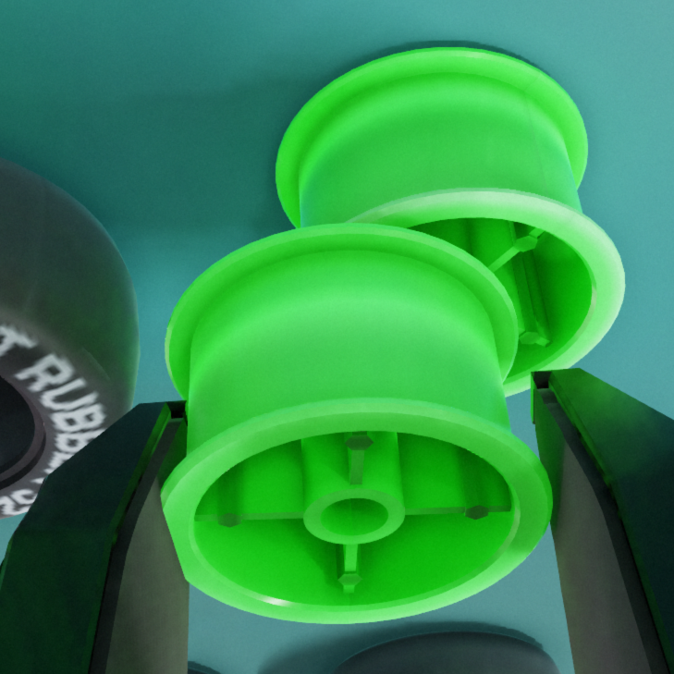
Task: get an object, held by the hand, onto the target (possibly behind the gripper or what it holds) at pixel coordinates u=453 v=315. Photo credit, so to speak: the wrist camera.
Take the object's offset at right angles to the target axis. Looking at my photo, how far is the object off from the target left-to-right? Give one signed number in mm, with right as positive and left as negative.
-11 mm

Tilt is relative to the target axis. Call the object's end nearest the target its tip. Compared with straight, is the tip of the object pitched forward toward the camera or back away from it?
The tip is pitched back away from the camera.

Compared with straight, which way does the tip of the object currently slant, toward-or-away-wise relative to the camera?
Away from the camera

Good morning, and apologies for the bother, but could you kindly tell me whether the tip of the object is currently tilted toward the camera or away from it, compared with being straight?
Away
